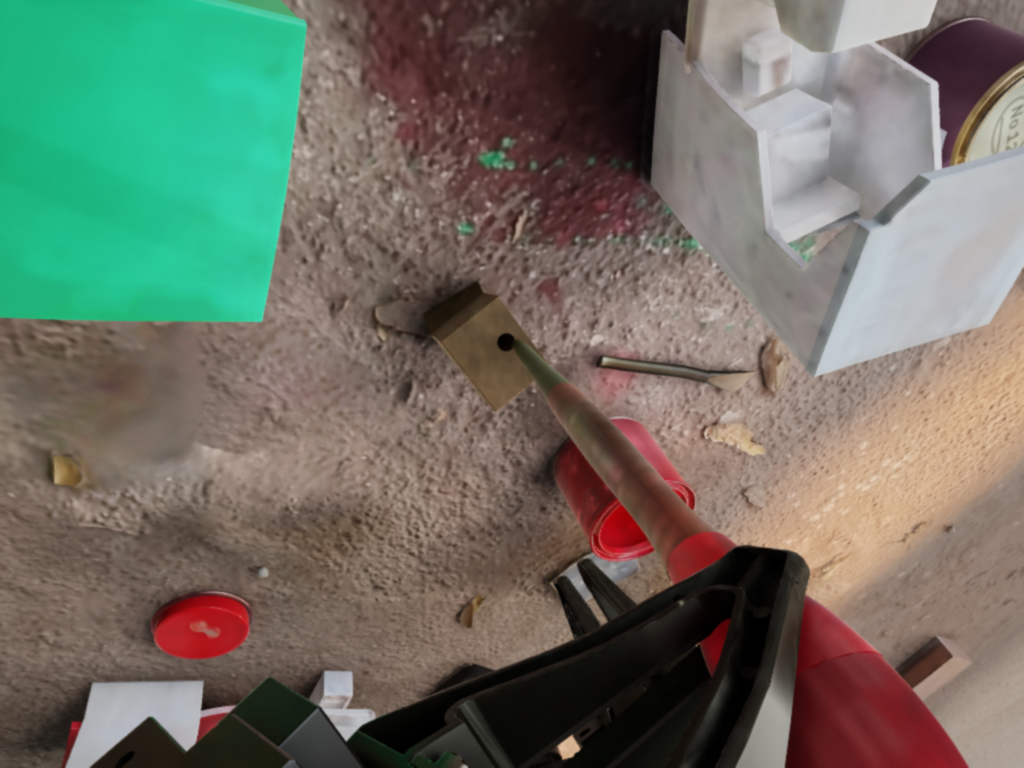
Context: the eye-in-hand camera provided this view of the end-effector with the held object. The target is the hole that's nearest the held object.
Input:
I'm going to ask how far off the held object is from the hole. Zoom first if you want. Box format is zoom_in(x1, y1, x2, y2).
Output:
zoom_in(460, 290, 560, 390)
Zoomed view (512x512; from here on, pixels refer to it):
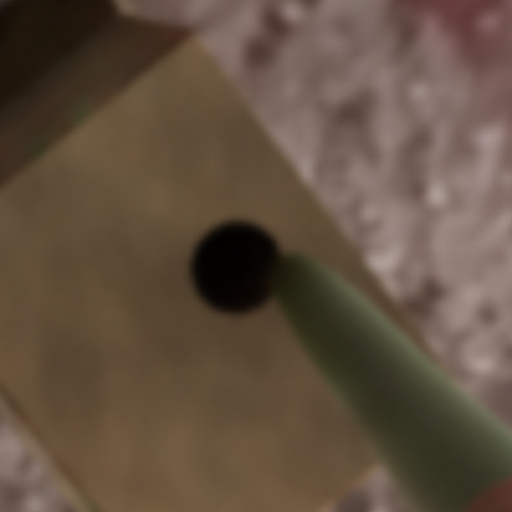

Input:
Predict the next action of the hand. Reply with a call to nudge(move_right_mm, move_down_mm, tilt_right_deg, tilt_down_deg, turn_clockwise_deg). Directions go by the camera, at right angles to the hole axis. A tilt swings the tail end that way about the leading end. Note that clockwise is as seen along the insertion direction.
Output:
nudge(-4.4, 0.2, 4, -5, 0)
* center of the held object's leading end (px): (286, 268)
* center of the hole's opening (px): (236, 268)
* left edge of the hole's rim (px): (191, 269)
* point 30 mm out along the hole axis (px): (306, 300)
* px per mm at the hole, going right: 9.6
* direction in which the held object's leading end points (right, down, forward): [-0.15, -0.24, 0.96]

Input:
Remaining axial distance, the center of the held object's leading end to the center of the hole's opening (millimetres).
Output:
Can't tell exactly when looking along the axis: about 0 to 38 mm. A side view would settle it.
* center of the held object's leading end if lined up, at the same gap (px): (245, 271)
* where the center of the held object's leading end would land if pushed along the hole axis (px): (278, 264)
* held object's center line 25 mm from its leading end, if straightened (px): (347, 295)
